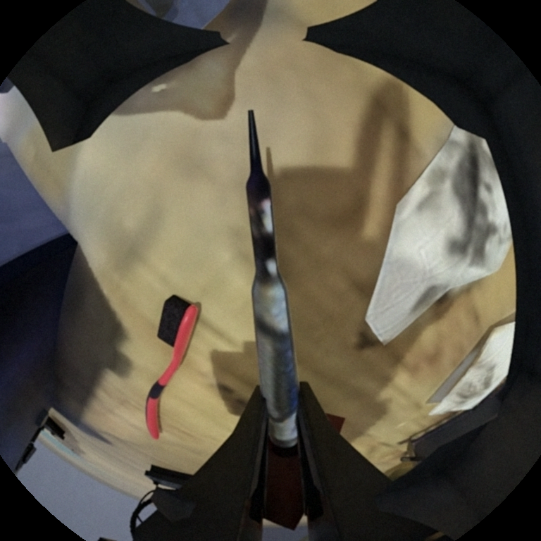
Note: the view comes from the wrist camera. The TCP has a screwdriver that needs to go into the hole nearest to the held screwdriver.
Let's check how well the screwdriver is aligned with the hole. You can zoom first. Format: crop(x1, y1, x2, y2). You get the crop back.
crop(220, 370, 340, 490)
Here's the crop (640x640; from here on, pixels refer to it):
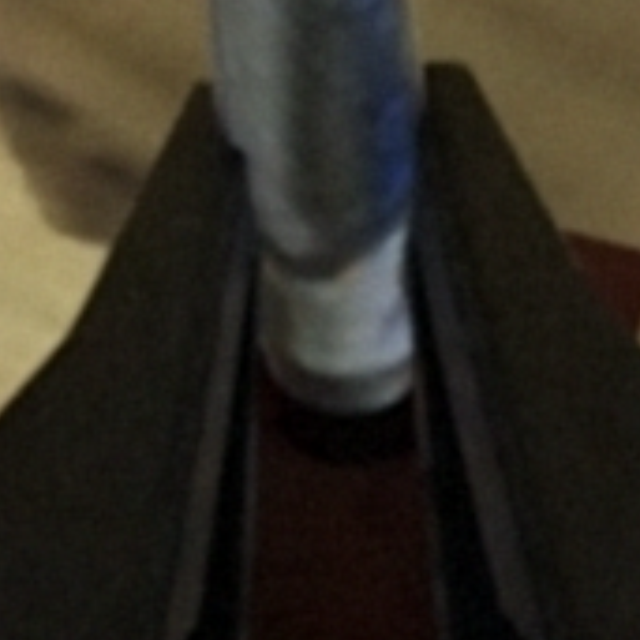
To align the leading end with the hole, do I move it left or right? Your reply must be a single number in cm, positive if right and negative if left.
0.0
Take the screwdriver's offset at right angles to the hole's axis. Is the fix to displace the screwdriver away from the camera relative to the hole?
No
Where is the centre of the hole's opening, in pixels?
(356, 384)
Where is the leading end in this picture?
(347, 345)
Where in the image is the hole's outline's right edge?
(450, 372)
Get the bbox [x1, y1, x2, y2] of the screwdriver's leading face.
[266, 280, 428, 414]
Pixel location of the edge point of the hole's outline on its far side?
(347, 308)
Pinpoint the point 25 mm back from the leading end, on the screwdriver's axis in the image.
(335, 237)
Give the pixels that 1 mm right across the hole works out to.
9.7
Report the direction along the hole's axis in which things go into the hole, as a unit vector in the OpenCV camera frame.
[0.09, 0.91, 0.39]
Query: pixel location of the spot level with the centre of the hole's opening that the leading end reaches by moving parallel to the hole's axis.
(347, 349)
